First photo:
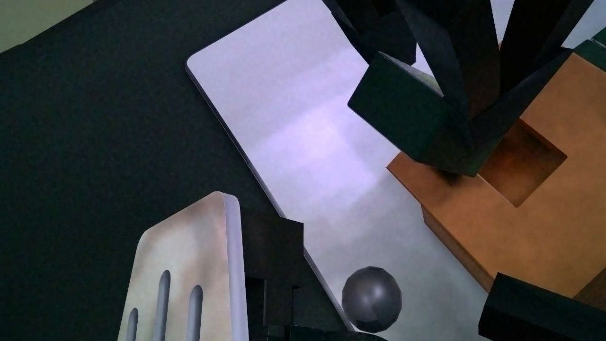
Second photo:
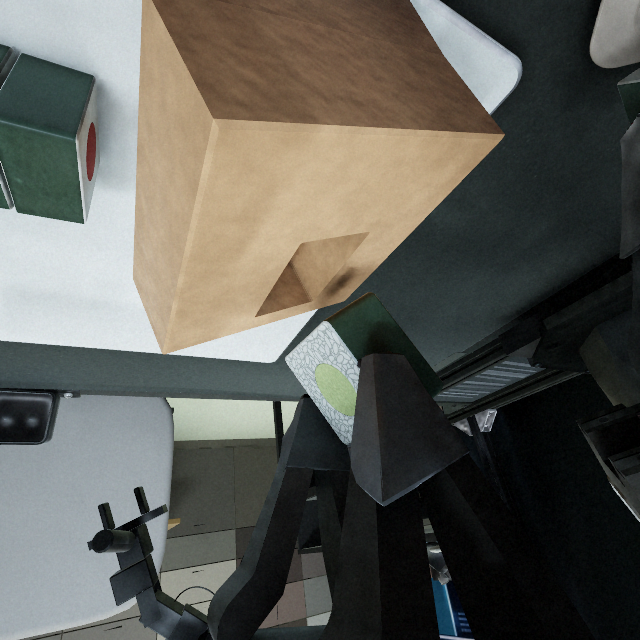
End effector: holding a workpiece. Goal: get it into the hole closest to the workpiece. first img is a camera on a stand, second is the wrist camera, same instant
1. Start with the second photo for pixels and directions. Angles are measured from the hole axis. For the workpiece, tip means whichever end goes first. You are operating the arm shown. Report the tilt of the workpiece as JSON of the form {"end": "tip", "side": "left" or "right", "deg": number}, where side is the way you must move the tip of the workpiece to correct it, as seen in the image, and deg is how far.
{"end": "tip", "side": "right", "deg": 8.2}
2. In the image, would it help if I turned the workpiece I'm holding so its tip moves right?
Yes
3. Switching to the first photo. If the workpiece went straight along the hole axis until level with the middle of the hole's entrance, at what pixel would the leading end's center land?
(470, 140)
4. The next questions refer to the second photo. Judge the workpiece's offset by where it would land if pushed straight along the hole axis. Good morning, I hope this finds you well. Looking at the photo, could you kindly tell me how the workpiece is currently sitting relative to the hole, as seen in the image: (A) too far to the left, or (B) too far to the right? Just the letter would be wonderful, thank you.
A
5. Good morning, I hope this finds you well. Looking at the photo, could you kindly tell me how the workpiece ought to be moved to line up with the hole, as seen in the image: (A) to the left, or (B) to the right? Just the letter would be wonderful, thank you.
B
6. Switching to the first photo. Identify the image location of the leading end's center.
(456, 127)
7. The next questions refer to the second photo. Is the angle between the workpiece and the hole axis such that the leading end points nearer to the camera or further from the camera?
nearer
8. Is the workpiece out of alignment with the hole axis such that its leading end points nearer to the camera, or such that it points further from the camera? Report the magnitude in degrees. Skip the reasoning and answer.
8.7° nearer
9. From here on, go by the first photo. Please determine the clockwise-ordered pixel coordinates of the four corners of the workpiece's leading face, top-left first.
(439, 79), (511, 128), (475, 180), (409, 126)
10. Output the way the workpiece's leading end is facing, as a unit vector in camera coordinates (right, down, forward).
[0.73, 0.17, 0.67]
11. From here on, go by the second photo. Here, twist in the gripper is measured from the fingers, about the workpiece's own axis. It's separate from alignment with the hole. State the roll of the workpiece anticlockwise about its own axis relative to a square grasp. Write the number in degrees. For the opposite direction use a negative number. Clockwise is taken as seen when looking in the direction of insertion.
+3.6
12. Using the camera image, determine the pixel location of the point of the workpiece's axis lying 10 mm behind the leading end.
(342, 351)
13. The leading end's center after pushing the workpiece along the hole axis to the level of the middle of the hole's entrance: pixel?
(306, 292)
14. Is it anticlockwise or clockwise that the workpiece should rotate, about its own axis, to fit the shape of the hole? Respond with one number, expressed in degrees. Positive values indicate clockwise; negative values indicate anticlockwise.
+3.7
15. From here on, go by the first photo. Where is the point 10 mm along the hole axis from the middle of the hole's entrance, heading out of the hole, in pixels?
(490, 138)
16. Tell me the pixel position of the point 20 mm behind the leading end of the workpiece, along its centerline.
(423, 114)
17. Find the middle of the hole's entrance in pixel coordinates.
(499, 147)
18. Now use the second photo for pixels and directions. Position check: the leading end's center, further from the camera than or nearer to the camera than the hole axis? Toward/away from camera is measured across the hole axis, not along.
further
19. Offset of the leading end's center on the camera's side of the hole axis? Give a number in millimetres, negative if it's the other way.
-11
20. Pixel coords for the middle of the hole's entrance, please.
(308, 277)
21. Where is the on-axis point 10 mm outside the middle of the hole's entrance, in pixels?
(322, 305)
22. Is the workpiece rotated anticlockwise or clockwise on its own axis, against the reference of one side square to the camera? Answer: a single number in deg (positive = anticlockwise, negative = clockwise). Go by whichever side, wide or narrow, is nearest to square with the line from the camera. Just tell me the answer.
-32.9
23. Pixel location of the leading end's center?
(324, 326)
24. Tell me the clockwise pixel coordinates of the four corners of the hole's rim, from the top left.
(300, 243), (371, 231), (313, 301), (253, 317)
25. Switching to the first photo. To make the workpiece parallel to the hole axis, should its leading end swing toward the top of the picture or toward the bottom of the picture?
down
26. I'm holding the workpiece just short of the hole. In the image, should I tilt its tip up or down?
Down
